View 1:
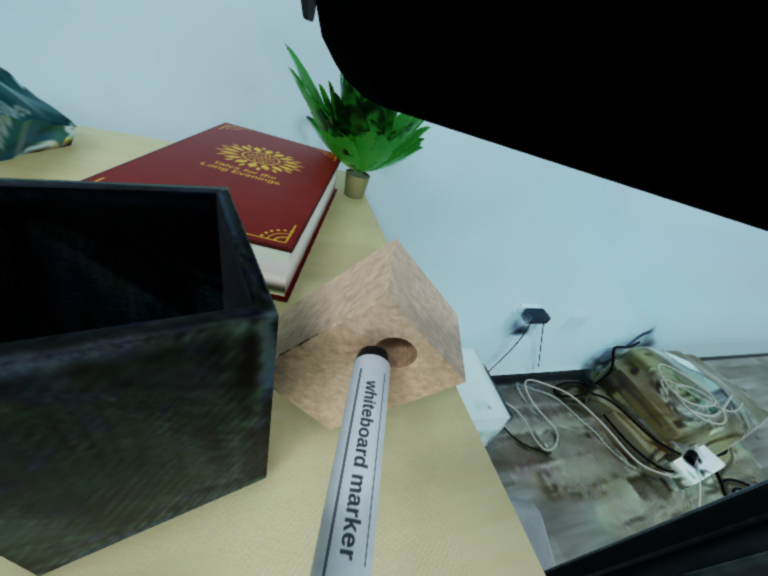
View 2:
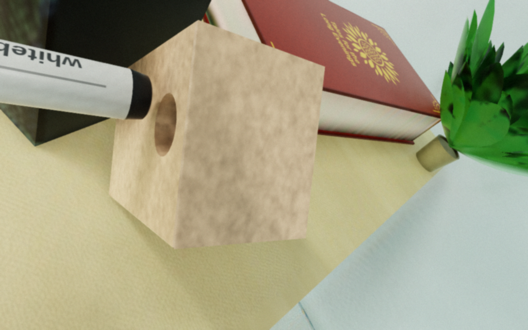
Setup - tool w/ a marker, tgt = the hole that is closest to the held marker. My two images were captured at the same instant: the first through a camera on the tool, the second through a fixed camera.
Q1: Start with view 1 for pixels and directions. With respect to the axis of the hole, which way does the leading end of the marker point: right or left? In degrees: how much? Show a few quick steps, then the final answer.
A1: Leading end at (373, 355)
50 mm back along its center line: (356, 470)
If it were straight, that would be at (353, 469)
The difference has a component of 2.7 px right
At about 3.02 px/mm, that's 2.7 / 3.02 = 0.9 mm
Its back end leans asin(0.9 / 50) = 1° that way, so its leading end points left
=> Left, 1°
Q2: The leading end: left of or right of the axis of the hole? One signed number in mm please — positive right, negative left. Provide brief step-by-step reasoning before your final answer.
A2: Leading end at (373, 355), hole at (395, 353)
Gap along the axis ≈ 5.0 mm
Pushed straight in, it lands at (375, 347)
Its miss has a component of 20.7 px left
Scale that way ≈ 2.11 px/mm
Offset = 20.7 / 2.11 = 9.8 mm
=> -9.8
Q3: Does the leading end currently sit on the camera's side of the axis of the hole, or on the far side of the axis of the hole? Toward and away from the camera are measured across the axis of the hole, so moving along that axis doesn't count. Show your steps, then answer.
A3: View 1: leading end at (373, 355), hole at (395, 353)
View 2: leading end at (146, 98), hole at (164, 124)
Let g be the gap along the axis, d the offset away from view 1's camera, and s the offset to the right in view 1
s ≈ -9.8 mm
In view 1 it looks 1.9 mm out along the axis: 0.74 g + 0.67 d + 0.03 s = 1.9
In view 2 it looks -7.9 mm across the axis (down is positive): 0.78 d + 0.63 s = -7.9
Solving: g = 5.0 mm, d = -2.2 mm
=> Camera's side
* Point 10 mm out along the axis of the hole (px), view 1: (393, 370)
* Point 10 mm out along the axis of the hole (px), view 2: (132, 120)
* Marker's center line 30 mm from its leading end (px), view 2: (36, 77)
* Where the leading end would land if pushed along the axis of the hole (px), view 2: (161, 100)
